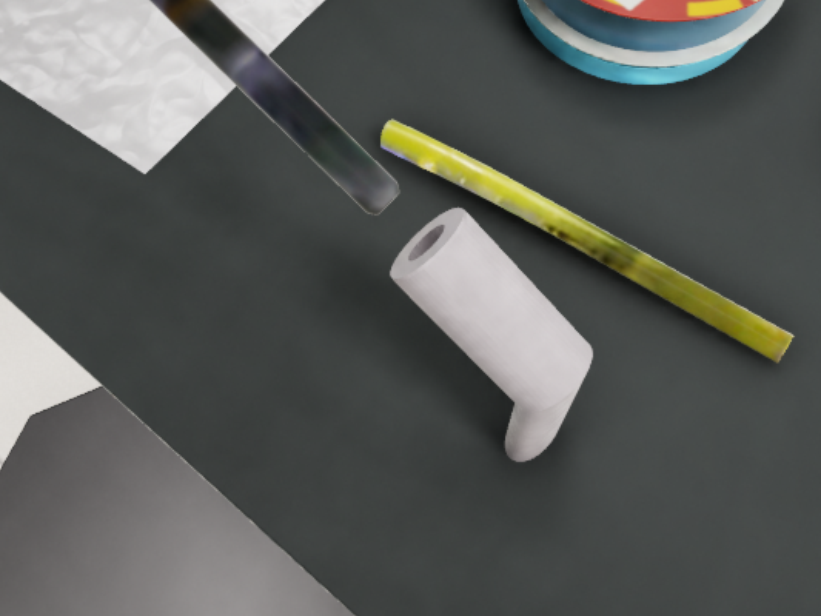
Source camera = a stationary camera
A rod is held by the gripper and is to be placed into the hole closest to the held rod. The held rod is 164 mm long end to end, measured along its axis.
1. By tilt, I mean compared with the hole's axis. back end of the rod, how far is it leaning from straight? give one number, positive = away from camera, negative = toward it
+15°

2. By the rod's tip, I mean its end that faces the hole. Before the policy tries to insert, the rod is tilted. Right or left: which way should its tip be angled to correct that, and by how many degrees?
Left, 2 degrees
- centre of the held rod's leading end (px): (388, 203)
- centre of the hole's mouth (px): (426, 242)
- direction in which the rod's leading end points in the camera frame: [0.72, 0.70, 0.03]
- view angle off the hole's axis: 74°
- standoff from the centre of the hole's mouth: 10.3 mm
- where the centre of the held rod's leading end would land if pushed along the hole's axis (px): (426, 243)
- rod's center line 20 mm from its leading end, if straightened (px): (310, 121)
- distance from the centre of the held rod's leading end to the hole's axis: 0.7 mm
